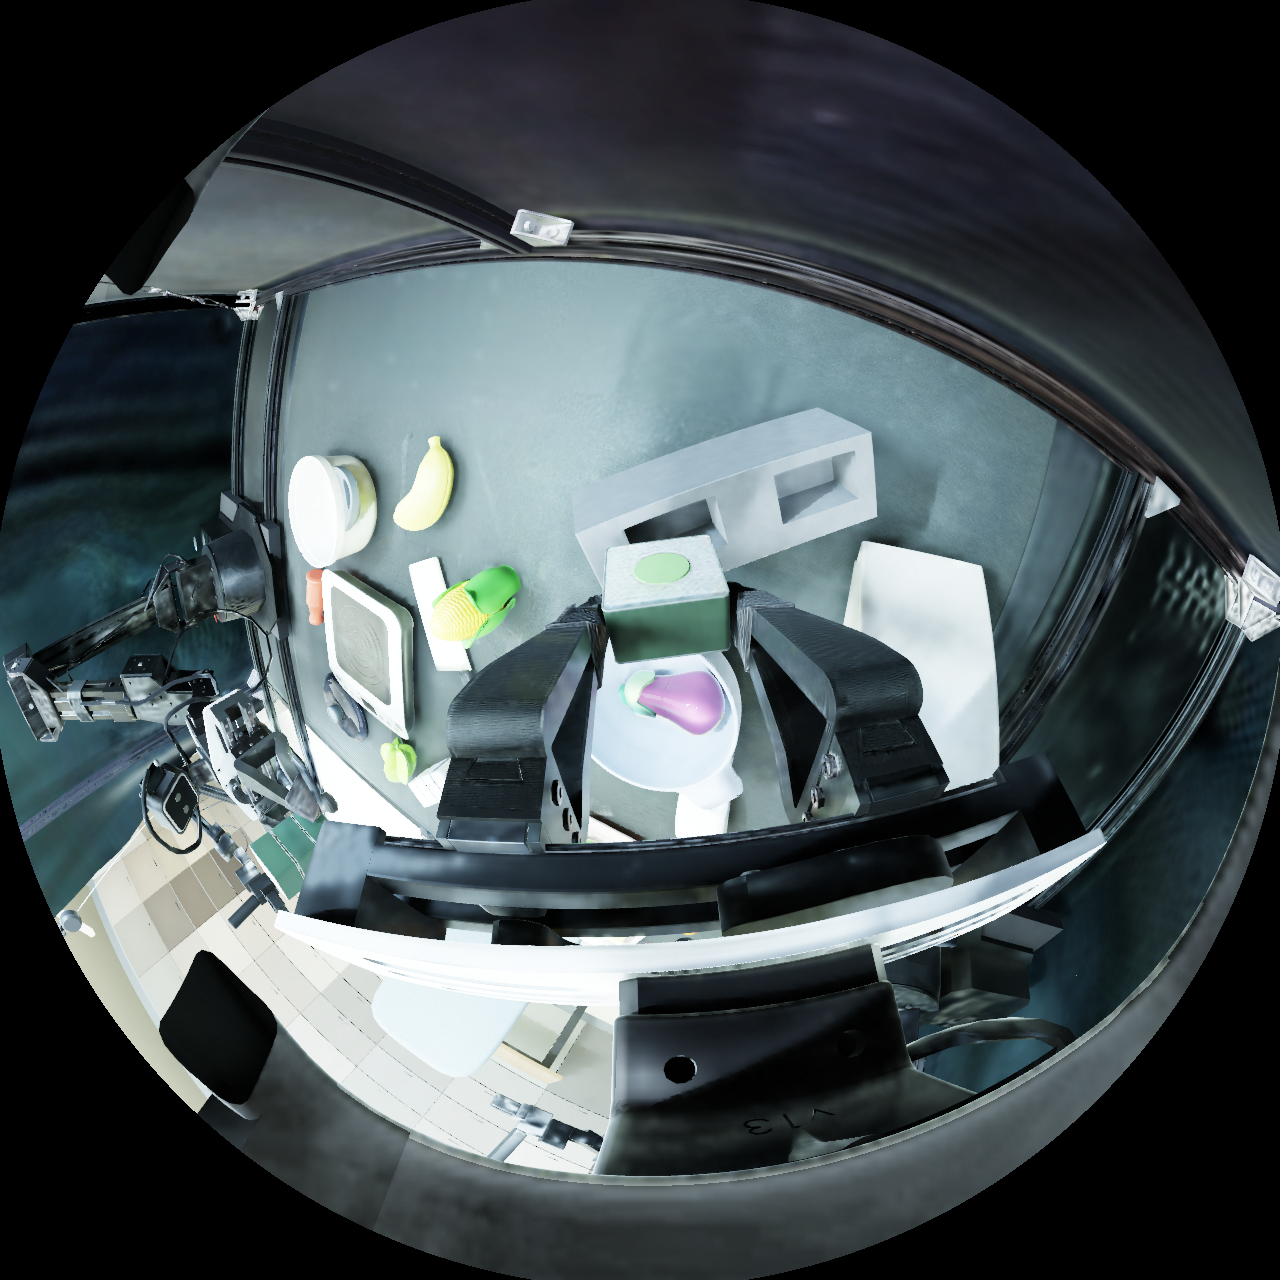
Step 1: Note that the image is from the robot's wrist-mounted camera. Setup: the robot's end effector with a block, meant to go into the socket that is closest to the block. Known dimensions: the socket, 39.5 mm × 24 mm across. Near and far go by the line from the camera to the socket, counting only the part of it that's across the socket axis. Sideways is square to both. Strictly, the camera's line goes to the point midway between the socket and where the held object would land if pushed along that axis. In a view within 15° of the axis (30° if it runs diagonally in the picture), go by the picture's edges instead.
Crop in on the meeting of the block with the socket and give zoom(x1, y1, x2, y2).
zoom(520, 410, 820, 710)
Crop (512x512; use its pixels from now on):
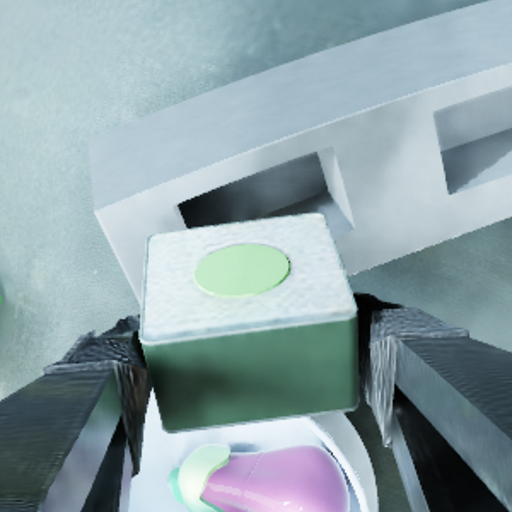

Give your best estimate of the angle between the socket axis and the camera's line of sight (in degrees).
30

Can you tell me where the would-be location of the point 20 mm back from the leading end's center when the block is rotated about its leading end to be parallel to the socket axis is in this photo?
[261, 317]

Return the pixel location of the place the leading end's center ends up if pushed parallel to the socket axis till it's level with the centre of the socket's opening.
[225, 225]

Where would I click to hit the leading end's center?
[241, 265]

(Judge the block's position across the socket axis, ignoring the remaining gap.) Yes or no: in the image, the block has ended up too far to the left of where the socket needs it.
Yes

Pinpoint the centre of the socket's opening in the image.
[267, 216]

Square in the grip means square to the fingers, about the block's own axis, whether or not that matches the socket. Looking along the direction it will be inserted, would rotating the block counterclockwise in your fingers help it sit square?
No

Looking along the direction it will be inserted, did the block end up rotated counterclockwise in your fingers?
Yes

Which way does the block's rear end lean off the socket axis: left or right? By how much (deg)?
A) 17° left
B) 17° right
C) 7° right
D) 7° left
D

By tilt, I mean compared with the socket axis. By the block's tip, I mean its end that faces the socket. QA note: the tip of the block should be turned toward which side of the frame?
Left

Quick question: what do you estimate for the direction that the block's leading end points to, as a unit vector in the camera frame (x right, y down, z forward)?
[-0.03, -0.65, 0.76]

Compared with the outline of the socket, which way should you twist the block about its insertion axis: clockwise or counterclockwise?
Twist it counterclockwise.

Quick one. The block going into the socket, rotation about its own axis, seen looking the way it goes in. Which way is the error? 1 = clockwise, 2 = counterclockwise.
1

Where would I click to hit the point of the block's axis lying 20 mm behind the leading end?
[248, 319]
